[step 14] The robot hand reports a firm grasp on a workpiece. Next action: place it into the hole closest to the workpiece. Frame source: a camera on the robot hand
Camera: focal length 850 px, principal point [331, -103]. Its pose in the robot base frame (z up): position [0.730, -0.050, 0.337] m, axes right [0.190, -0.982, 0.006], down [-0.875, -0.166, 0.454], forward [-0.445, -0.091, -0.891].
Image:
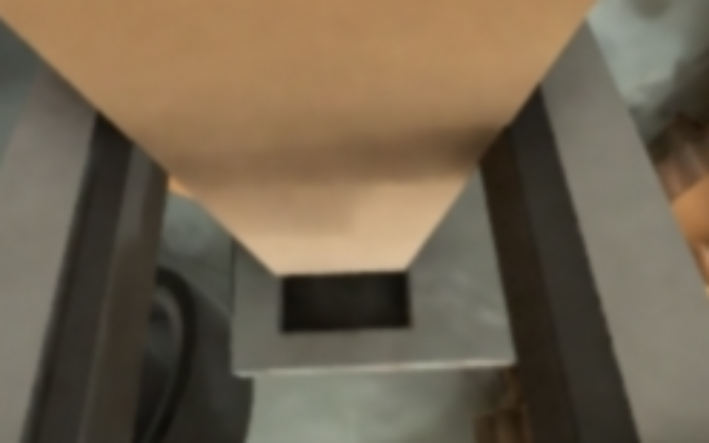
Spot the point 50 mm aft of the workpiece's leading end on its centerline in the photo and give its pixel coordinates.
[333, 158]
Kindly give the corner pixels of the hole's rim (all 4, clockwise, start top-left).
[277, 193], [402, 187], [413, 327], [277, 333]
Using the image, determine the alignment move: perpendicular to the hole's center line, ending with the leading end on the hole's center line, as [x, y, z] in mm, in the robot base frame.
[-4.8, -1.8, 8.6]
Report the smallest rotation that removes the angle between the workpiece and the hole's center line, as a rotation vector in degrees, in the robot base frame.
[-1, 4, 0]
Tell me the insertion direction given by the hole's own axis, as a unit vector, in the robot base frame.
[-0.84, -0.19, -0.51]
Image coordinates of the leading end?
[337, 205]
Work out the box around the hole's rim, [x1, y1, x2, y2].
[277, 187, 413, 333]
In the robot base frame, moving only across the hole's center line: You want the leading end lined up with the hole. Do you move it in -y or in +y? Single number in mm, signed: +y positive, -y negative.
-2
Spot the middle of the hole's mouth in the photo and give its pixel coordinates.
[342, 257]
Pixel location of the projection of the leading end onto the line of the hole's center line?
[342, 256]
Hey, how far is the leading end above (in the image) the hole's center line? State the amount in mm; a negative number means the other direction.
+10
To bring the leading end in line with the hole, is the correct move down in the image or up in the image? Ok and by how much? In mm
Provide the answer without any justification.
Down, 10 mm
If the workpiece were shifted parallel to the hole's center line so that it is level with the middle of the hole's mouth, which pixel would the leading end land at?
[337, 206]
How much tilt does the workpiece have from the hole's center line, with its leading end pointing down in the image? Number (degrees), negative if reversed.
-4
